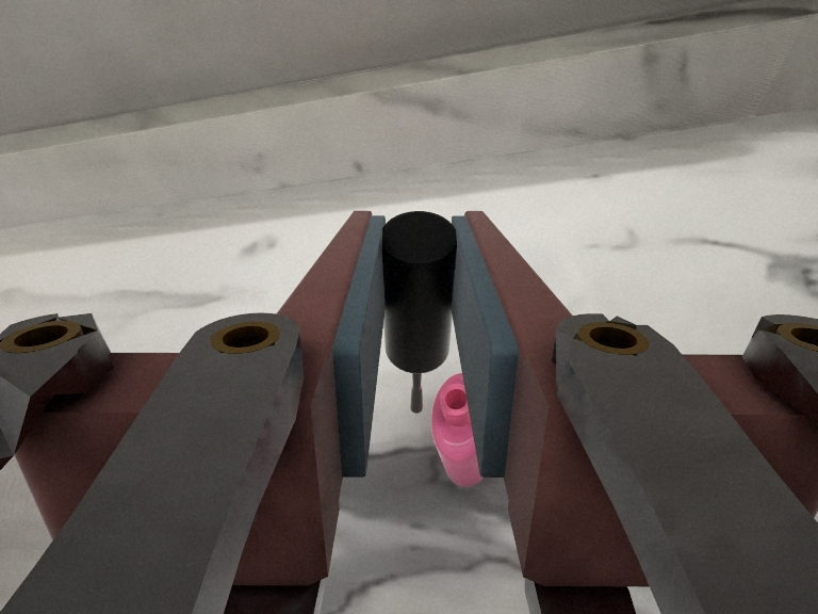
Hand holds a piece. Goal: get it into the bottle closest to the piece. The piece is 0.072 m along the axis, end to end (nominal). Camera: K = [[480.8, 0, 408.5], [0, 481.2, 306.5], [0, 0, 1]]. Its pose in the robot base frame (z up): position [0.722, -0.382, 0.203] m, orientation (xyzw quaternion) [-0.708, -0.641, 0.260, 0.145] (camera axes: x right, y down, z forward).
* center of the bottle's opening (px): x=456, y=399
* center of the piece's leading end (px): x=416, y=407
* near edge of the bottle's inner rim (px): x=459, y=409
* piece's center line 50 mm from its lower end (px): x=417, y=305
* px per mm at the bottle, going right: 3.0
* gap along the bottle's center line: 8.0 mm
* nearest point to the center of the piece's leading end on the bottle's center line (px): x=453, y=389
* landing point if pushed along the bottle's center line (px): x=420, y=416
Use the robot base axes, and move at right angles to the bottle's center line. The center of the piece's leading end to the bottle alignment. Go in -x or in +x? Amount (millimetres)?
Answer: -x, 4.6 mm
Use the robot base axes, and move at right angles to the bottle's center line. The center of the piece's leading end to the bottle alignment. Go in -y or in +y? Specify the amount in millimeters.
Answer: +y, 12.1 mm
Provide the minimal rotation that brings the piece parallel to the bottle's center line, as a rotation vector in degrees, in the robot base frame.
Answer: [10, 6, 0]
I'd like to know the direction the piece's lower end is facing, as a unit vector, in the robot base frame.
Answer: [0.10, -0.18, -0.98]
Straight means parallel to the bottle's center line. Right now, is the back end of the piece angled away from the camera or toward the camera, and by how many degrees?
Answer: Away from the camera, 3.1 degrees
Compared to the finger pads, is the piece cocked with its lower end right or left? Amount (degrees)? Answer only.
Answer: right, 0.3°
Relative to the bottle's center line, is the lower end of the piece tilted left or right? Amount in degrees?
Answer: left, 11.5°
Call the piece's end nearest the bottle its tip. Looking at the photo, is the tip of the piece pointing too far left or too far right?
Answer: It's pointing too far left.
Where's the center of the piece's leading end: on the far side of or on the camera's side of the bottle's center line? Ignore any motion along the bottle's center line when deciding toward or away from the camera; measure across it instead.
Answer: camera's side
